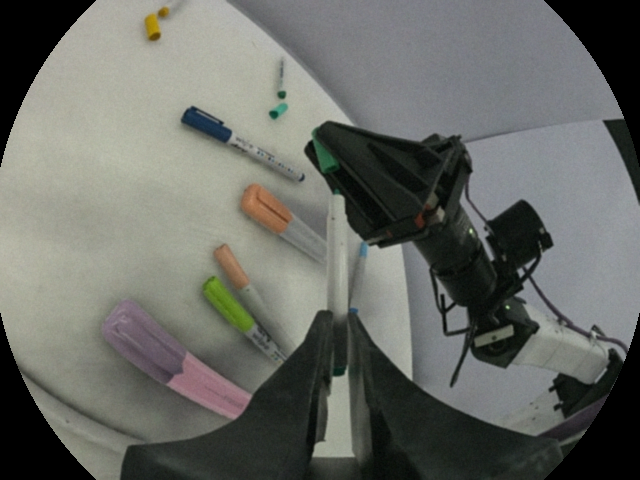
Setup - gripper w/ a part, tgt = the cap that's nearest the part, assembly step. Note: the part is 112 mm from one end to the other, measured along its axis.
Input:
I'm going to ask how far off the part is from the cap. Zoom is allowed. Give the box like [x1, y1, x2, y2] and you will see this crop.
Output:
[290, 150, 390, 250]
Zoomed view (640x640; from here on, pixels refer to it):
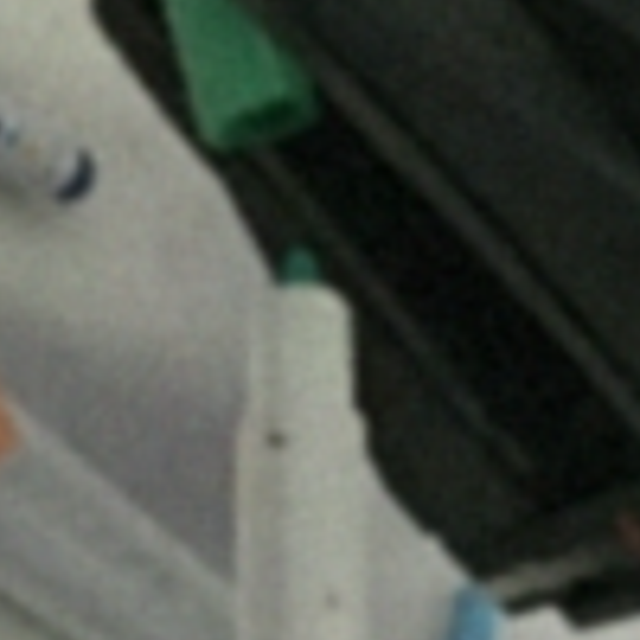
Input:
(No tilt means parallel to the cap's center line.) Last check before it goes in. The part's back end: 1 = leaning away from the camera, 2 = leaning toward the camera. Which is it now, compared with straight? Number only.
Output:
2
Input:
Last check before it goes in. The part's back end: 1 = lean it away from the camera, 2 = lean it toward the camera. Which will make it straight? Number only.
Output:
1
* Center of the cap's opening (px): (262, 123)
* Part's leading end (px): (299, 249)
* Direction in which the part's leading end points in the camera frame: [0.01, -0.96, 0.28]
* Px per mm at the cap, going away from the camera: 3.6
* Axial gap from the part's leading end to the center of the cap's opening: 14 mm
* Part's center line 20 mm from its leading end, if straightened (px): (351, 440)
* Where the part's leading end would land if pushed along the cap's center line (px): (264, 128)
